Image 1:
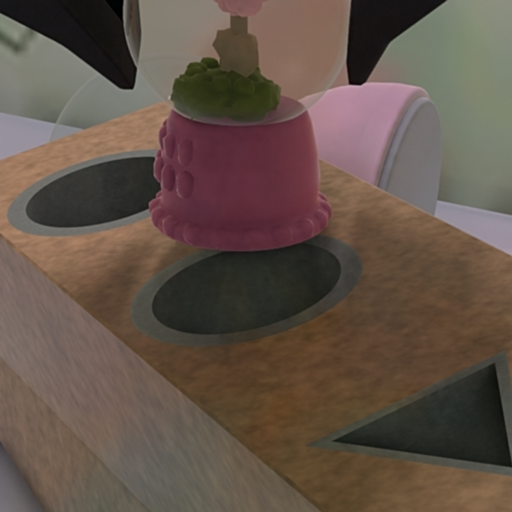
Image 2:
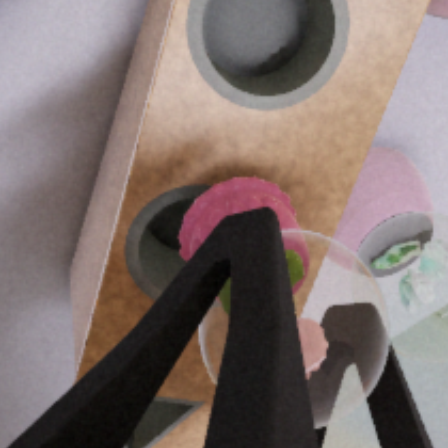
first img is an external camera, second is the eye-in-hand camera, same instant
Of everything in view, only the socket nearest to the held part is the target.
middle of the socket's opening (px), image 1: (246, 286)
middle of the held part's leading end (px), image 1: (240, 221)
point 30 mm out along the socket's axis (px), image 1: (212, 149)
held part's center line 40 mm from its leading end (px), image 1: (239, 31)
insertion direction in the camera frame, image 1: [0.16, 0.86, 0.48]
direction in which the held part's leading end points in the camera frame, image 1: [-0.04, 0.91, 0.41]
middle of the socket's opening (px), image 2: (198, 250)
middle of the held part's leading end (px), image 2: (236, 227)
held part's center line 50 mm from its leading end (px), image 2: (305, 345)
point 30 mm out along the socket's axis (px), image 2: (204, 306)
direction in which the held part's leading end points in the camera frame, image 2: [-0.34, -0.43, 0.84]
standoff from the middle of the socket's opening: 7 mm
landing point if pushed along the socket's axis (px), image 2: (233, 217)
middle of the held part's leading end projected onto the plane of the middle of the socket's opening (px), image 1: (248, 251)
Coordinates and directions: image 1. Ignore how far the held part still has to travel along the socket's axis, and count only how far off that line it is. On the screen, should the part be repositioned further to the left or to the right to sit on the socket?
It should be repositioned further to the left.
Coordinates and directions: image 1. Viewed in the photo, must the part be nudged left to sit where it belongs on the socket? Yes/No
Yes
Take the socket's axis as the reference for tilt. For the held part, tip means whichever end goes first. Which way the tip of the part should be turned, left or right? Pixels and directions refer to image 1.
It should be turned to the right.
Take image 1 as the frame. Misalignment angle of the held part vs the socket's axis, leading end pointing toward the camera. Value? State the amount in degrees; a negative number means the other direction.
3
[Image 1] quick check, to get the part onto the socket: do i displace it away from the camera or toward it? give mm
toward the camera, 16 mm
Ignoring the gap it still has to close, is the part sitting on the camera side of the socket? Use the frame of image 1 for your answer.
No
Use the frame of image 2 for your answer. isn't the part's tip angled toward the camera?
yes
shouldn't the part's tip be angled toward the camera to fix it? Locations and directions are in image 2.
no
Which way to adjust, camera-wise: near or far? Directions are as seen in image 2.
Far.
